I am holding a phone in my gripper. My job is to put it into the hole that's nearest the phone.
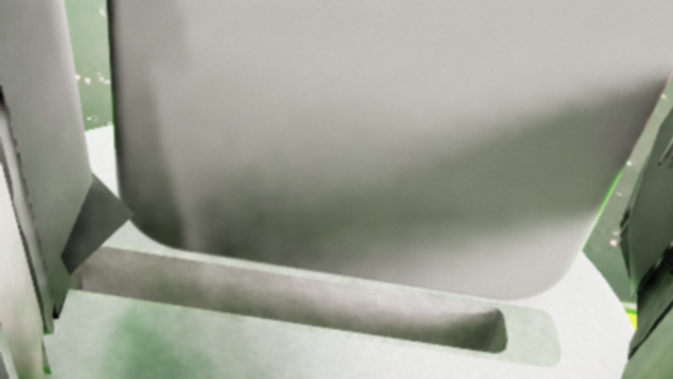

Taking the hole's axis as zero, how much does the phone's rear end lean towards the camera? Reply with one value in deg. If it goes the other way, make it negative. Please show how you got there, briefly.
If it were straight, the phone would be seen about 50° from end-on
It's seen about 45° from end-on
Its rear end leans 50 - 45 = 5° towards the camera, so its bottom points away from the camera
Answer: 5

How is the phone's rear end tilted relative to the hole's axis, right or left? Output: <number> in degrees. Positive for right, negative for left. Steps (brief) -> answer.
Bottom at (344, 262)
30 mm back along its center line: (374, 127)
If it were straight, that would be at (372, 118)
The difference has a component of 2.5 px right
At about 6.38 px/mm, that's 2.5 / 6.38 = 0.4 mm
Its rear end leans asin(0.4 / 30) = 1° that way, so its bottom points left
Answer: 1

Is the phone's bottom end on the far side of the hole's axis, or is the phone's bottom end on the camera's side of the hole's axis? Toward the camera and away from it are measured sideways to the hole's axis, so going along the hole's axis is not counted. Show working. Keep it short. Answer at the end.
Bottom at (344, 262), hole at (289, 298)
Gap along the axis ≈ 5.2 mm
Pushed straight in, it lands at (340, 283)
Its miss has a component of 22.7 px away from the camera
Scale that way ≈ 3.72 px/mm
Offset = 22.7 / 3.72 = 6.1 mm
Answer: Far side

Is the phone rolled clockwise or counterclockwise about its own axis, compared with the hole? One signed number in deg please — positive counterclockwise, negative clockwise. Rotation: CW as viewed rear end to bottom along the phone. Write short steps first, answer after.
Across its bottom, its midline runs from (159, 233) to (520, 289)
Matched to the hole, that would run from (160, 231) to (520, 291)
So it's rolled about 1° counterclockwise
Answer: 1
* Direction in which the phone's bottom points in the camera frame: [-0.19, 0.73, 0.65]
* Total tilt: 5°
